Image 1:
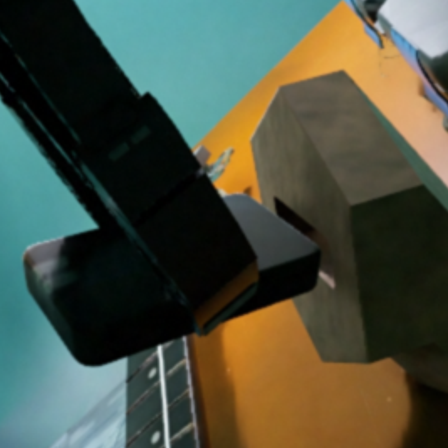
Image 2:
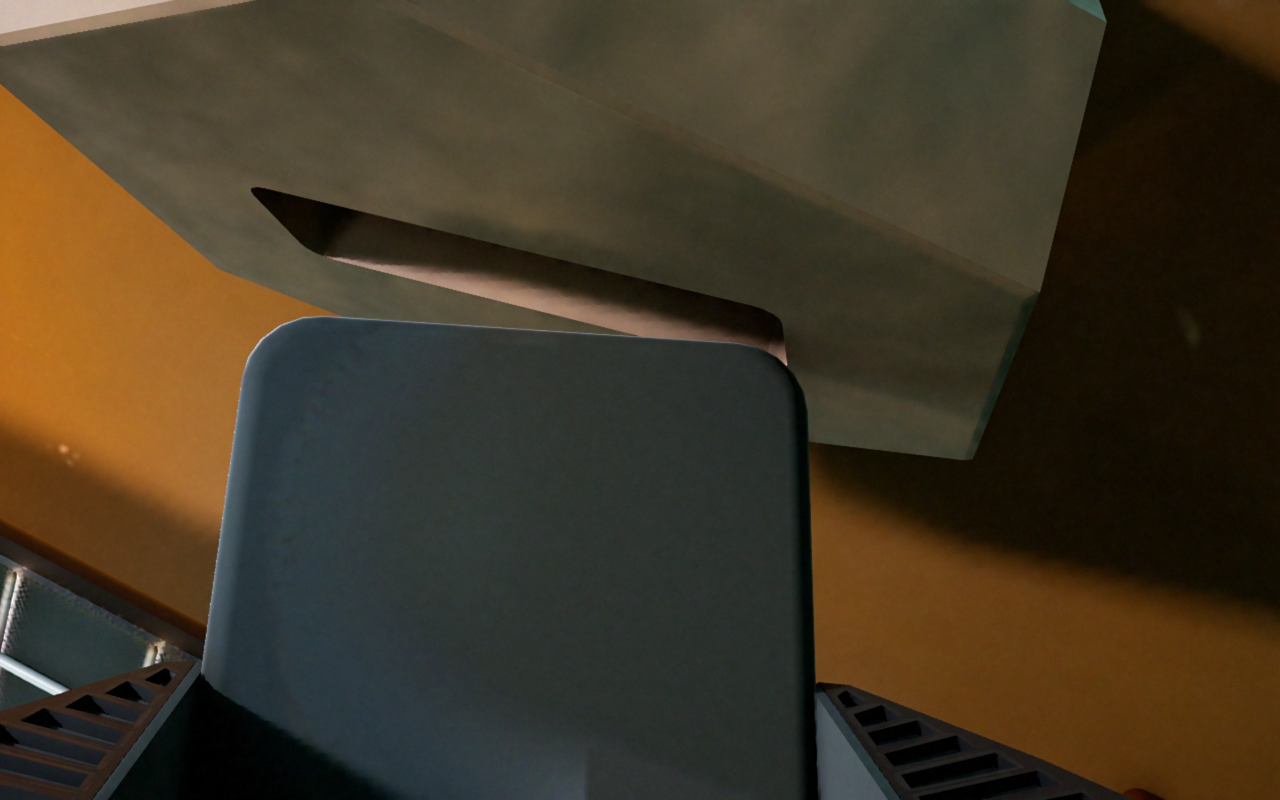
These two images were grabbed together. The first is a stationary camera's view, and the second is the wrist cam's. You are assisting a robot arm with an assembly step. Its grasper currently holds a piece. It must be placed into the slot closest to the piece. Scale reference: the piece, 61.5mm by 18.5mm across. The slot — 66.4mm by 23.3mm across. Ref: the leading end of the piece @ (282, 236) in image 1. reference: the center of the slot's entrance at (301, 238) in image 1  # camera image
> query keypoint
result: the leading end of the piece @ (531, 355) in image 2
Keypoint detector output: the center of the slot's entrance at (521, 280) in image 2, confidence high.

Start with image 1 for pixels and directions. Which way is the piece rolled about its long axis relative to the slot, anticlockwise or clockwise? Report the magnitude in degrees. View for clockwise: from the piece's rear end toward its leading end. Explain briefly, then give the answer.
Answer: Across its leading end, its midline runs from (280, 253) to (284, 218)
Matched to the slot, that would run from (283, 255) to (281, 216)
So it's rolled about 13° clockwise
Final answer: clockwise, 13 degrees
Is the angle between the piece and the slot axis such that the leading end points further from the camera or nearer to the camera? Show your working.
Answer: If it were straight, the piece would be seen about 75° from end-on
It's seen about 57° from end-on
Its rear end leans 75 - 57 = 18° nearer to the camera, so its leading end points further from the camera
Final answer: further
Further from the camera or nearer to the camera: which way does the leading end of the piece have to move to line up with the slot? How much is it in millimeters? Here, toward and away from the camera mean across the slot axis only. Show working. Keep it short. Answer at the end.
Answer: Image 1: leading end at (282, 236), slot at (301, 238)
Image 2: leading end at (531, 355), slot at (521, 280)
Let g be the gap along the axis, d the offset away from image 1's camera, and s the offset downward in image 1
s ≈ -3.6 mm
In image 1 it looks 7.6 mm out along the axis: 0.96 g + 0.28 d = 7.6
In image 2 it looks 3.8 mm across the axis (right is positive): -0.74 d + 0.68 s = 3.8
Solving: g = 10.4 mm, d = -8.4 mm
Final answer: further, 8.4 mm
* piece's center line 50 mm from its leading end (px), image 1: (180, 266)
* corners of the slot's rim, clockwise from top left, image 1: (272, 194), (328, 239), (335, 290), (280, 238)
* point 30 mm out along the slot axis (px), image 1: (238, 257)
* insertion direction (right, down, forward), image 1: [0.94, -0.29, 0.16]
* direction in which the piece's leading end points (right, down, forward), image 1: [0.84, -0.29, 0.46]
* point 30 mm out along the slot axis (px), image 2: (443, 513)
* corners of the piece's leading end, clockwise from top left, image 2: (279, 305), (781, 338), (752, 398), (297, 370)
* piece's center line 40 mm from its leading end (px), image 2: (512, 704)
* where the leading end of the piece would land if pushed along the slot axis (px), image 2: (558, 272)
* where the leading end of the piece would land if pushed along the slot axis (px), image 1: (304, 229)
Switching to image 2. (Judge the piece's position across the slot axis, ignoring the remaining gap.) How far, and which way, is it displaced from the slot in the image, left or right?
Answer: 3.9 mm right
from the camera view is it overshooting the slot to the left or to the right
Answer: to the right
